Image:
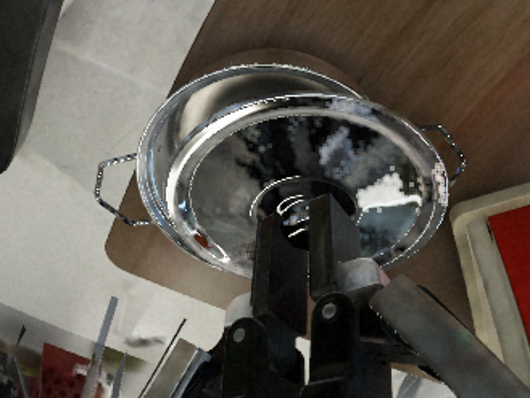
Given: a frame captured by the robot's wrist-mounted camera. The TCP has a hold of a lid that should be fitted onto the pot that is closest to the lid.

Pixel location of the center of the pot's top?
(268, 189)
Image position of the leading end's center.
(305, 206)
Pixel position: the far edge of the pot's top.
(266, 279)
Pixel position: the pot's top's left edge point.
(136, 183)
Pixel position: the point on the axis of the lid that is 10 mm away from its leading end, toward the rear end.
(306, 229)
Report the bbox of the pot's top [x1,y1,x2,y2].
[135, 63, 403, 279]
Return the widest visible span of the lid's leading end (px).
282 px
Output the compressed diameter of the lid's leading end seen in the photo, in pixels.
194 px
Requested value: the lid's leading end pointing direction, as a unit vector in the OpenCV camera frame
[0.03, -0.79, 0.61]
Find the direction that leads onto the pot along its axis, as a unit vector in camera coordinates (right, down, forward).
[0.04, -0.70, 0.71]
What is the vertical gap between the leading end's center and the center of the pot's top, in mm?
10 mm
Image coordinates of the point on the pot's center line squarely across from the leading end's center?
(266, 207)
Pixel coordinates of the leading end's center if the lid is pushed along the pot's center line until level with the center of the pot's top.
(306, 188)
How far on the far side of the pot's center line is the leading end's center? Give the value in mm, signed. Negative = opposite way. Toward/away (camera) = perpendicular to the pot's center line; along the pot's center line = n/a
-2
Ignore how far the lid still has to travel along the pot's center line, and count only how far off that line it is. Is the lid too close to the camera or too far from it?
Too close
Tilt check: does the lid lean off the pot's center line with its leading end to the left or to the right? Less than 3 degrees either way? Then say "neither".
neither
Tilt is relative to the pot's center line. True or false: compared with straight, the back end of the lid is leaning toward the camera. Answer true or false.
false
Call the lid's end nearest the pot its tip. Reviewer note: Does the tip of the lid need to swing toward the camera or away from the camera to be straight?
The tip needs to swing 8° away from the camera.
